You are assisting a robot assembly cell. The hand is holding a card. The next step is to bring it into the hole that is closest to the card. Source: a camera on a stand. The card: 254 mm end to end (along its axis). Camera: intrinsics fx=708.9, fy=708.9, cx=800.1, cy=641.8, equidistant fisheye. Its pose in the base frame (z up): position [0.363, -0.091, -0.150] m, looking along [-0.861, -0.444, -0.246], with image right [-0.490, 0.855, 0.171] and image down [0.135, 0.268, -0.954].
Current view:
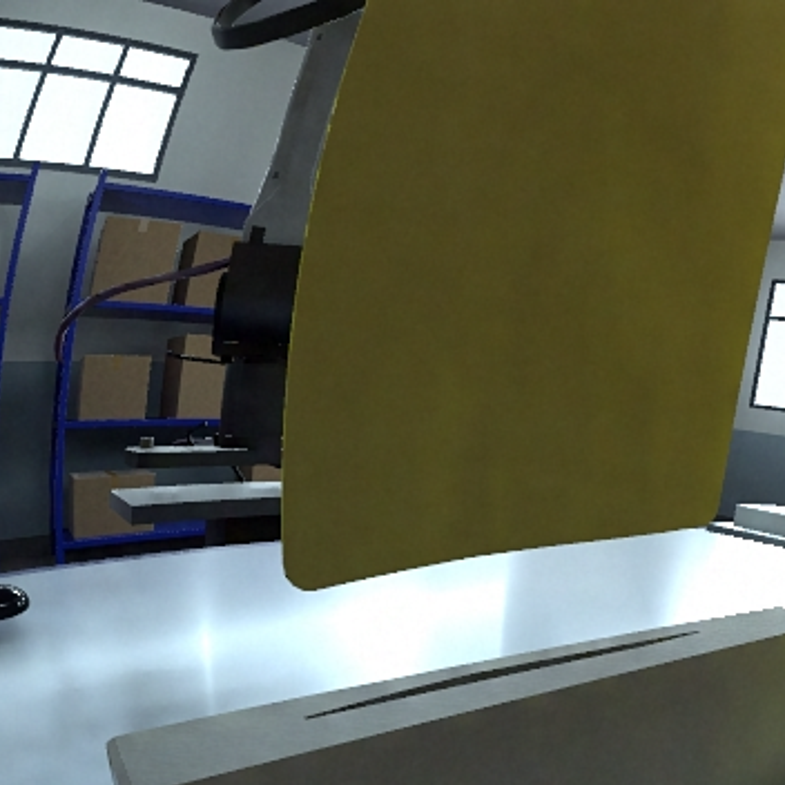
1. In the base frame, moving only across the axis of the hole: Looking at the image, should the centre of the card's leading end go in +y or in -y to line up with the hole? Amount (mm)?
-y, 2.6 mm
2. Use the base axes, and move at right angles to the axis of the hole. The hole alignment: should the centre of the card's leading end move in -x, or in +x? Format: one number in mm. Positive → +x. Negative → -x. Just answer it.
-3.2
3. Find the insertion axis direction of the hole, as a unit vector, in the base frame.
[0.00, 0.00, -1.00]
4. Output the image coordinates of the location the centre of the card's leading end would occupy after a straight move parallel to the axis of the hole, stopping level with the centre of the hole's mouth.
(536, 672)
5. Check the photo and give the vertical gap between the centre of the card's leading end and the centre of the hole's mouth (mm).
17.8 mm
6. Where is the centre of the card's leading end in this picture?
(546, 547)
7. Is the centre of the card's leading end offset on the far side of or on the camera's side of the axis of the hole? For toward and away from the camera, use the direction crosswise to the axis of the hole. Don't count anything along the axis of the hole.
Camera's side
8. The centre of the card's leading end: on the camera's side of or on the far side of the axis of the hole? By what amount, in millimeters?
Camera's side, 4.1 mm
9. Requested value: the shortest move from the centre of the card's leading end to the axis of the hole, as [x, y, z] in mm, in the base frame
[-3.2, -2.6, 0.0]
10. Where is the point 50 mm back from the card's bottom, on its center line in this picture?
(607, 174)
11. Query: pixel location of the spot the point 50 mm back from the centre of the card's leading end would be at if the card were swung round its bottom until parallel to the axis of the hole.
(607, 186)
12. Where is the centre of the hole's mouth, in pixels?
(541, 663)
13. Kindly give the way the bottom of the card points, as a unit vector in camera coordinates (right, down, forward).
[-0.20, 0.92, 0.35]
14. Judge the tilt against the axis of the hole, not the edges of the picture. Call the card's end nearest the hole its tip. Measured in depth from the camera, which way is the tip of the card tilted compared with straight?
Away from the camera
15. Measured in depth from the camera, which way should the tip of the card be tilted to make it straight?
Toward the camera
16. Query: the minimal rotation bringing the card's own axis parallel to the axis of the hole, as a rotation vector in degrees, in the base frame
[4, -5, 0]
